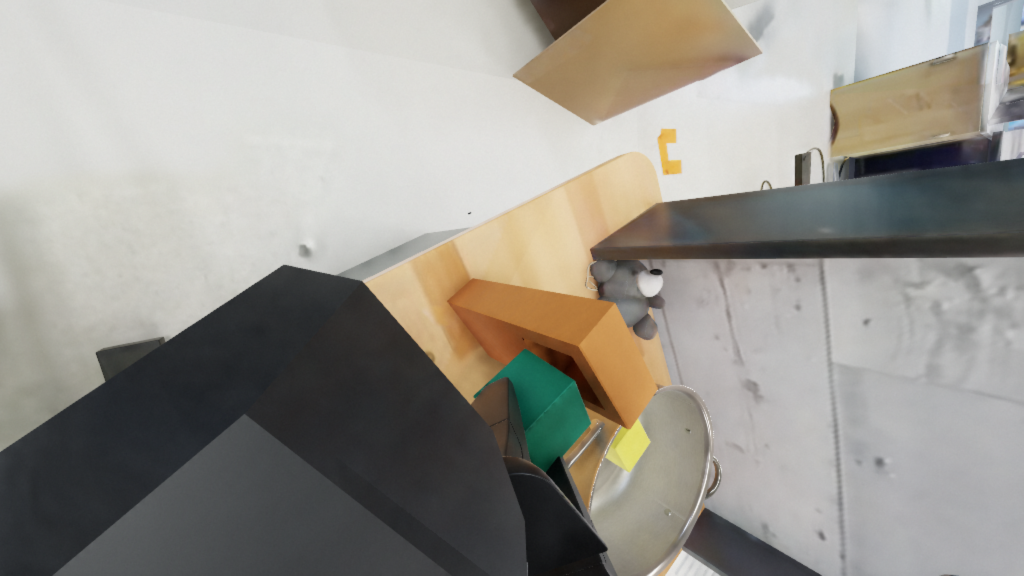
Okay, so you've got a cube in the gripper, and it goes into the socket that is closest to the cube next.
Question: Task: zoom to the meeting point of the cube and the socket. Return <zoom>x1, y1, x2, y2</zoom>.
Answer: <zoom>490, 300, 640, 450</zoom>
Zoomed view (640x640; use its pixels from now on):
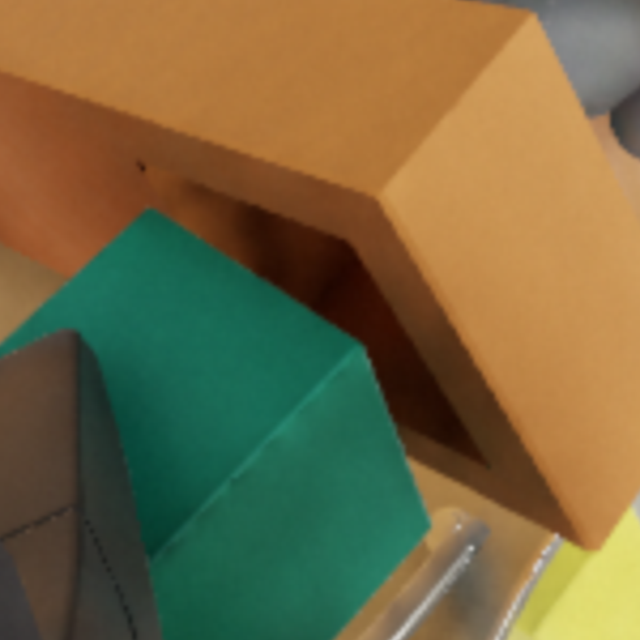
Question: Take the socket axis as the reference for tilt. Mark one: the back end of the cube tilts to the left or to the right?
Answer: left
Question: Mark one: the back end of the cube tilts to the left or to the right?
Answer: left
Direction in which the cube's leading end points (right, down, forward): [0.72, -0.59, 0.36]
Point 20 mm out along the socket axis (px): [167, 471]
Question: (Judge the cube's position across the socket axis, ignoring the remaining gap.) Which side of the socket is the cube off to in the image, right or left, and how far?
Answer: Right, 2 mm
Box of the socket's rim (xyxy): [134, 159, 492, 470]
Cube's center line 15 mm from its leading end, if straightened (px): [191, 480]
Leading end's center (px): [290, 361]
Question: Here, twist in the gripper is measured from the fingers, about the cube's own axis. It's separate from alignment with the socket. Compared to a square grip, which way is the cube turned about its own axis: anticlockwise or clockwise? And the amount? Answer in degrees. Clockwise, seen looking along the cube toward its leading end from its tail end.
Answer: 14° clockwise
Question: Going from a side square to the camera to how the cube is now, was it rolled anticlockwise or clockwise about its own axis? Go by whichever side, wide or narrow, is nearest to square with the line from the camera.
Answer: Anticlockwise
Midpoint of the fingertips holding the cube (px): [108, 462]
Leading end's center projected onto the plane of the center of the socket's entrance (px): [309, 338]
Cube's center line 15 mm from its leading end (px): [182, 471]
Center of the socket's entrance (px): [305, 308]
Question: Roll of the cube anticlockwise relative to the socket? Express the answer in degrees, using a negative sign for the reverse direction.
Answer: -11
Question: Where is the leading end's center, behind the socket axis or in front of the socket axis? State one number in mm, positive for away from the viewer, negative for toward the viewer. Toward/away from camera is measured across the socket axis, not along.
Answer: 7
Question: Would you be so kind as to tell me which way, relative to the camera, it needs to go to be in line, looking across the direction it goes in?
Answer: Toward the camera
